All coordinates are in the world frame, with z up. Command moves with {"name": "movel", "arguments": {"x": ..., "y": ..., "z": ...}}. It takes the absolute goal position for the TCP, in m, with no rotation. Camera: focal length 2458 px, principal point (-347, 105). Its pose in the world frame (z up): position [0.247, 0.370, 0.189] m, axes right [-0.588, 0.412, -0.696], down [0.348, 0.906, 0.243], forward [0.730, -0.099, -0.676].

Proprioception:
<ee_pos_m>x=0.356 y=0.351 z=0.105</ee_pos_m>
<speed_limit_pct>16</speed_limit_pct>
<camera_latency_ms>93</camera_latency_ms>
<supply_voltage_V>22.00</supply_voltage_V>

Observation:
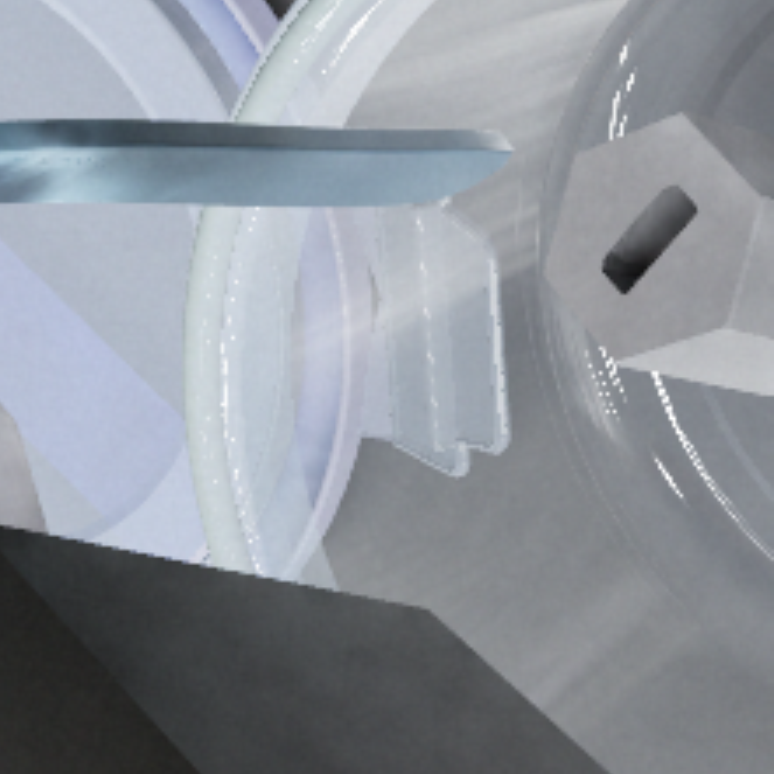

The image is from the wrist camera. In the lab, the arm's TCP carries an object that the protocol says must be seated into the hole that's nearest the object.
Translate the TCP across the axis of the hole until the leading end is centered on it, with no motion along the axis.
{"name": "movel", "arguments": {"x": 0.359, "y": 0.353, "z": 0.106}}
